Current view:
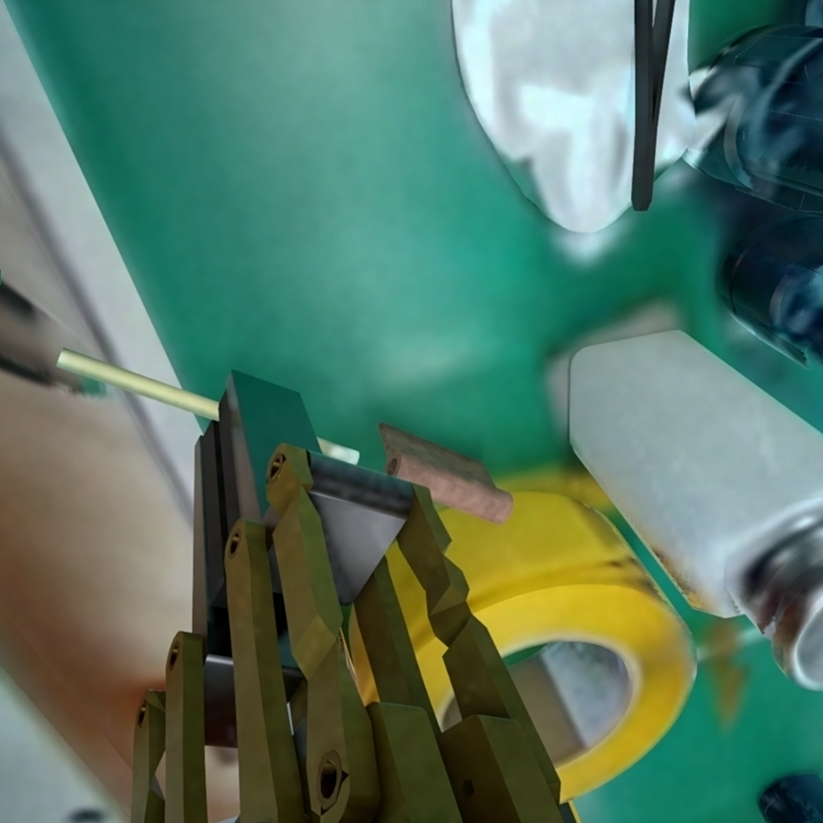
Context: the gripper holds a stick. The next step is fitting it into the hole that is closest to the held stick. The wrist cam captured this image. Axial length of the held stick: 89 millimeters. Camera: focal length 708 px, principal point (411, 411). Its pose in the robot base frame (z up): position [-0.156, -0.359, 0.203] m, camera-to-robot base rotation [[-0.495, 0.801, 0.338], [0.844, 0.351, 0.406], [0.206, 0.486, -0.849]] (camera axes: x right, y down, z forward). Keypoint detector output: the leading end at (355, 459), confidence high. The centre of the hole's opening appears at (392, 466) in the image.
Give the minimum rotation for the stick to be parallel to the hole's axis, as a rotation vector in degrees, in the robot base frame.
[0, 0, -1]
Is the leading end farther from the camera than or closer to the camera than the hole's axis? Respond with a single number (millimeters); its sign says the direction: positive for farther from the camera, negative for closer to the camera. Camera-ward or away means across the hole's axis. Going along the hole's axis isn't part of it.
-3
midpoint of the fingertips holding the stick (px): (248, 424)
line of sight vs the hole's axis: 66 degrees
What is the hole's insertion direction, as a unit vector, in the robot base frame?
[0.00, 1.00, 0.00]
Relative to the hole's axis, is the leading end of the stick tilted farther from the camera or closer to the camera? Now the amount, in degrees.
0 degrees
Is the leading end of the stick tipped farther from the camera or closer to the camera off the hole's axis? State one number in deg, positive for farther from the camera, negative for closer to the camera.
0
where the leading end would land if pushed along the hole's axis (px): (393, 473)
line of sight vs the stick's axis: 69 degrees
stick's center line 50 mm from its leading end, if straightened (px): (202, 403)
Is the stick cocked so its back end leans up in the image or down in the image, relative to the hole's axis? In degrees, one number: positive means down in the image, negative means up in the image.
1
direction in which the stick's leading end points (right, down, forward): [0.85, 0.33, 0.41]
